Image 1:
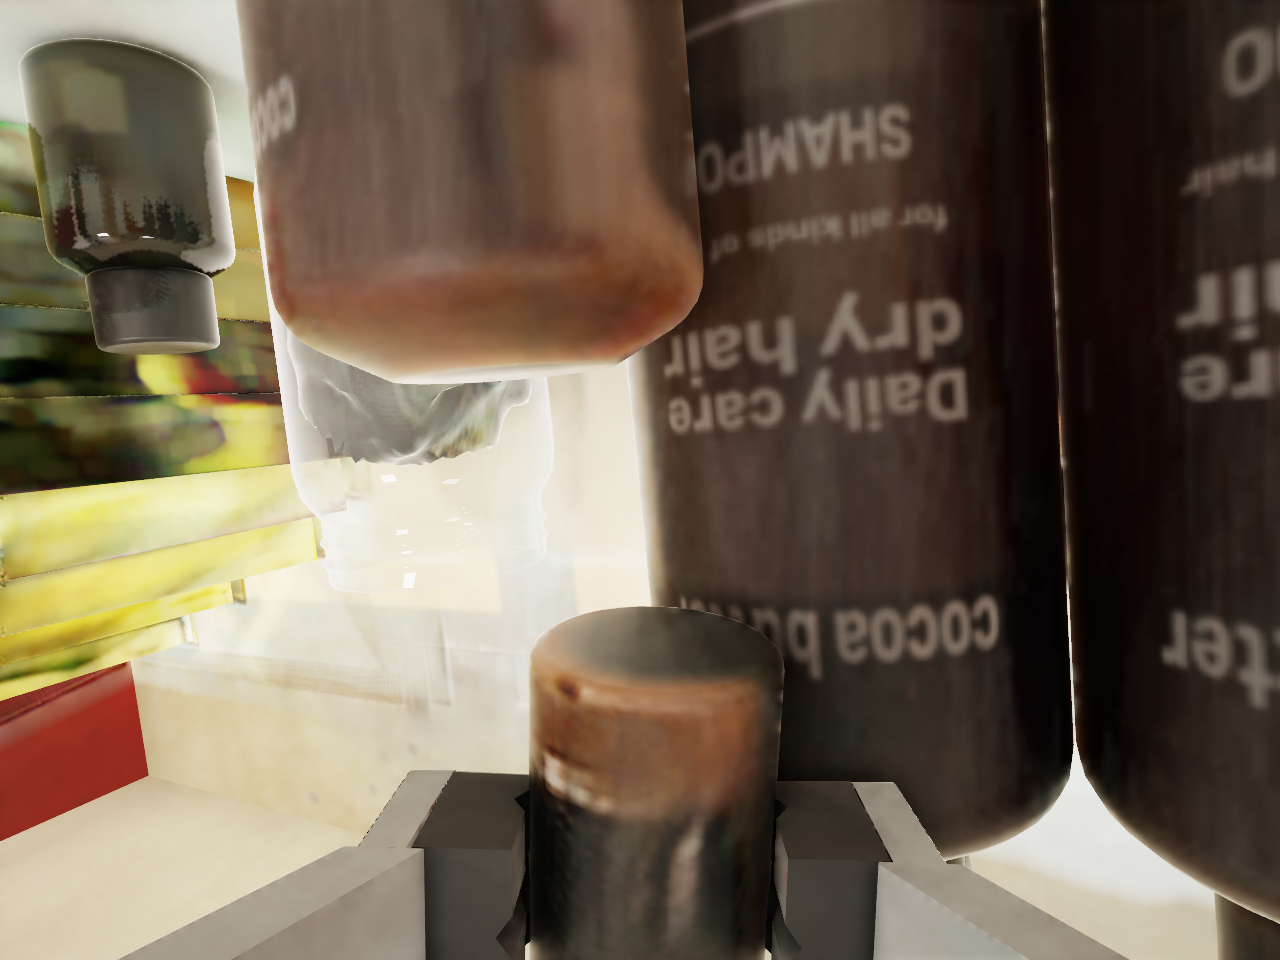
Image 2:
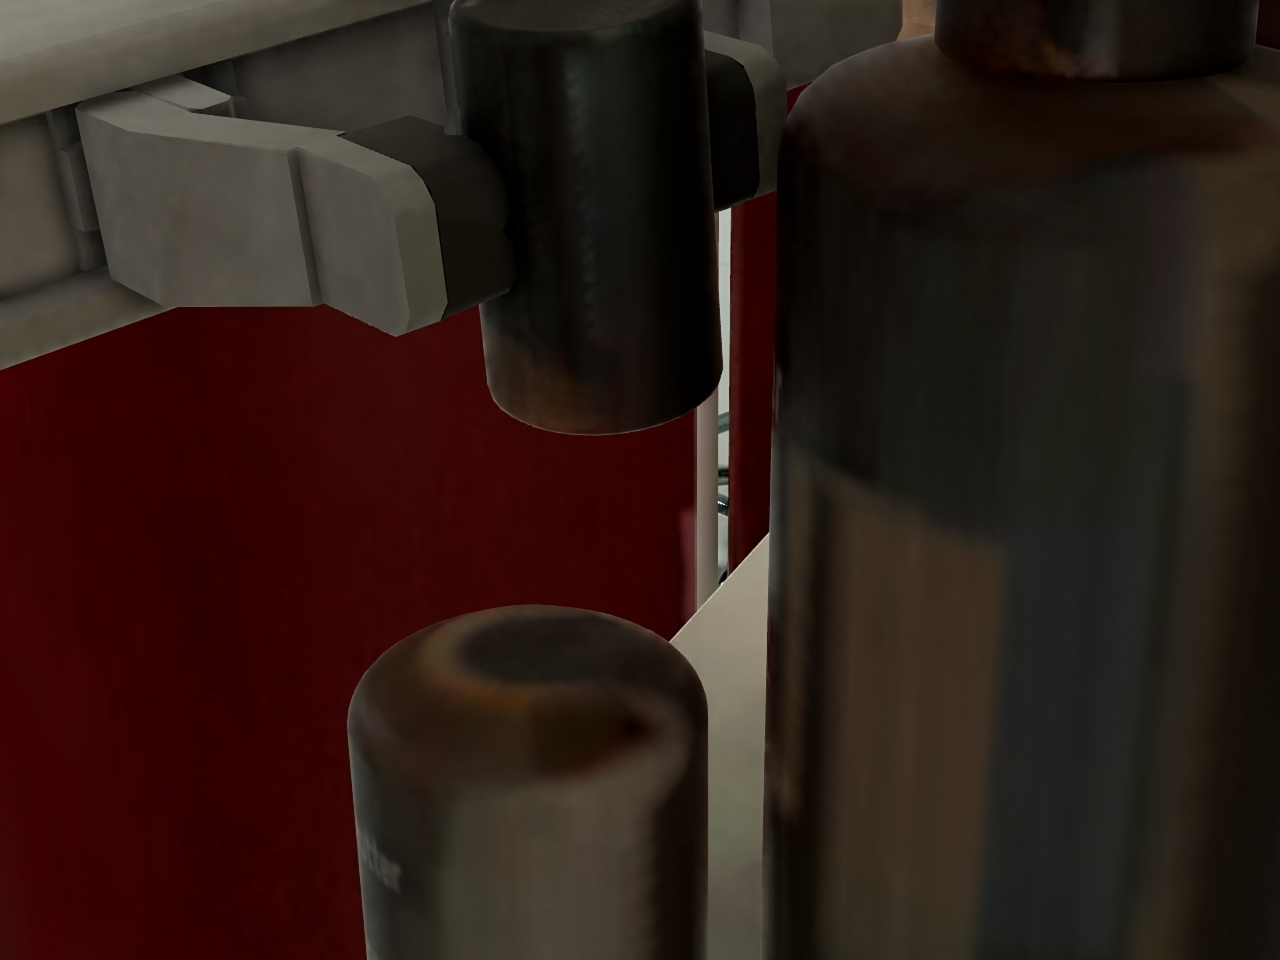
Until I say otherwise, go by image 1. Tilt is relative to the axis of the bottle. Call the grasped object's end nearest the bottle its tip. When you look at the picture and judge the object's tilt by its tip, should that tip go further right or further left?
The tip should go further left.
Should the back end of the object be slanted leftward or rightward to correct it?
It should be slanted rightward.
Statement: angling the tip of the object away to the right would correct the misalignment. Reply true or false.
false
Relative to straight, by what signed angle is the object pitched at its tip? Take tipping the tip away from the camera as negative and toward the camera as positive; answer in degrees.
+4°
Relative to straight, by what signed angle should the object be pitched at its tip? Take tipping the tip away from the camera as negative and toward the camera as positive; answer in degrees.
-4°
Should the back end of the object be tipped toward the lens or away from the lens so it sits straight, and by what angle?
Toward the lens, 4°
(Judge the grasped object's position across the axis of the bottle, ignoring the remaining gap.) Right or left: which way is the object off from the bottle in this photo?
It's off to the right.
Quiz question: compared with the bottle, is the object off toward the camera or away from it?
Toward it
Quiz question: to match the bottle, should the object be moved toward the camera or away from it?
Away from it
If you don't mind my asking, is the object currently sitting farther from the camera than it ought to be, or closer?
closer
